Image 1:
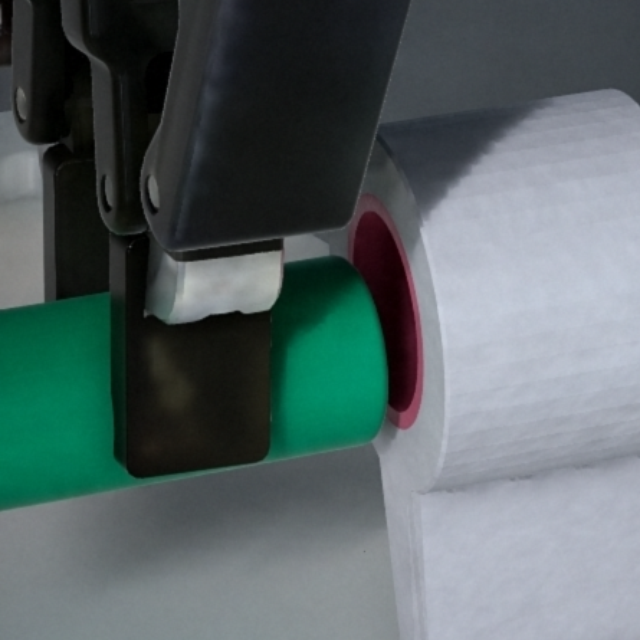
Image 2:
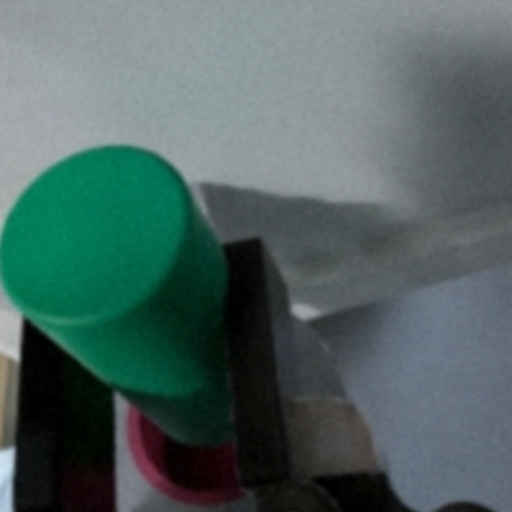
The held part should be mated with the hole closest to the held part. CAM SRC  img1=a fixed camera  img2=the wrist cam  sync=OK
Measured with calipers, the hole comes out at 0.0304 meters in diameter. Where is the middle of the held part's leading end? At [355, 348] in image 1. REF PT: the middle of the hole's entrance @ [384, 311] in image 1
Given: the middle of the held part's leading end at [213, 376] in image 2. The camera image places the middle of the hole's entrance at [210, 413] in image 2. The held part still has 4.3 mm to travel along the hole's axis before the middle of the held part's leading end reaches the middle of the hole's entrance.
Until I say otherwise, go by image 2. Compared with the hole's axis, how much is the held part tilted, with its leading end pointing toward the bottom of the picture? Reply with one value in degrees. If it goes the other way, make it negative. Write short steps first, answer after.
Leading end at [213, 376]
50 mm back along its center line: [121, 265]
If it were straight, that would be at [141, 254]
The difference has a component of 9.5 px toward the bottom of the picture
At about 5.86 px/mm, that's 9.5 / 5.86 = 1.6 mm
Its back end leans asin(1.6 / 50) = 2° that way, so its leading end points toward the top of the picture
So: -2
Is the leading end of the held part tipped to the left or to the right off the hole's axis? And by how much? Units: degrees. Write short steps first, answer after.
Leading end at [213, 376]
50 mm back along its center line: [121, 265]
If it were straight, that would be at [141, 254]
The difference has a component of 19.8 px to the left
At about 6.49 px/mm, that's 19.8 / 6.49 = 3.1 mm
Its back end leans asin(3.1 / 50) = 4° that way, so its leading end points to the right
So: 4 deg right
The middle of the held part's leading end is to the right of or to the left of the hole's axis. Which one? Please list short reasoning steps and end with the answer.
Leading end at [213, 376], hole at [210, 413]
Gap along the axis ≈ 4.3 mm
Pushed straight in, it lands at [217, 384]
Its miss has a component of 6.4 px to the right
Scale that way ≈ 4.75 px/mm
Offset = 6.4 / 4.75 = 1.3 mm
So: Right
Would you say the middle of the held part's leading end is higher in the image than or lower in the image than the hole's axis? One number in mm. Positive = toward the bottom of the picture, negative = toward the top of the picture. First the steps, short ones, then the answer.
Leading end at [213, 376], hole at [210, 413]
Gap along the axis ≈ 4.3 mm
Pushed straight in, it lands at [217, 384]
Its miss has a component of 29.0 px toward the top of the picture
Scale that way ≈ 4.71 px/mm
Offset = 29.0 / 4.71 = 6.2 mm
So: -6.2
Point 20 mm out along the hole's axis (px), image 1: [256, 333]
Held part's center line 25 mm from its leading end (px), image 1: [197, 375]
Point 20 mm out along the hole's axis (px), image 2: [186, 378]
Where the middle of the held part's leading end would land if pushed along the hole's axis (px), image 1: [382, 344]
